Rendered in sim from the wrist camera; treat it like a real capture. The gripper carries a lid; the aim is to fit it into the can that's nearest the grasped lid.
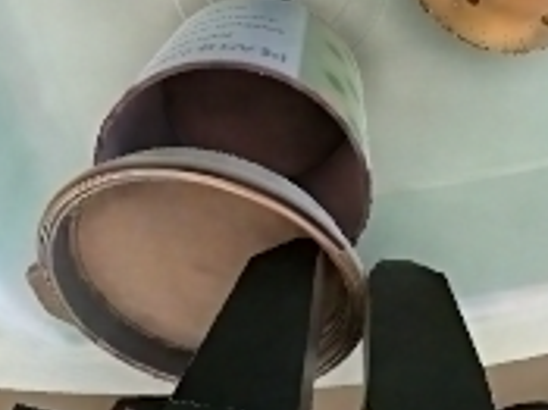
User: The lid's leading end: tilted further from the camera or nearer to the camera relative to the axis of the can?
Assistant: Nearer
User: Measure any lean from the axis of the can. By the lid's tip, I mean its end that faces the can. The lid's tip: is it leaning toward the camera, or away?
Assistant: toward
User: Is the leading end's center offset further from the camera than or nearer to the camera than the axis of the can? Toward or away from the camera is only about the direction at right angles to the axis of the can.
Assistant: Further
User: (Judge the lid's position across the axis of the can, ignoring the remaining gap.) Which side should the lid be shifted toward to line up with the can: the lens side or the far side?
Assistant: the lens side
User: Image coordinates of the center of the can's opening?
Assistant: [227, 195]
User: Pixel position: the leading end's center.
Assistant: [204, 268]
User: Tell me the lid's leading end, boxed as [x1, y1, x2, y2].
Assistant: [68, 147, 352, 354]
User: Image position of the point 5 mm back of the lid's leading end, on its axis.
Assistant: [199, 286]
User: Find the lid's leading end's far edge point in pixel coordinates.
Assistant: [181, 345]
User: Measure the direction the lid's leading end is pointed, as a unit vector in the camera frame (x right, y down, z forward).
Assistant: [0.16, -0.55, 0.82]
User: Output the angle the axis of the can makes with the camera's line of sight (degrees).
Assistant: 35°
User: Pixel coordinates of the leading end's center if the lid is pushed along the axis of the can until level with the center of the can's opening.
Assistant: [221, 214]
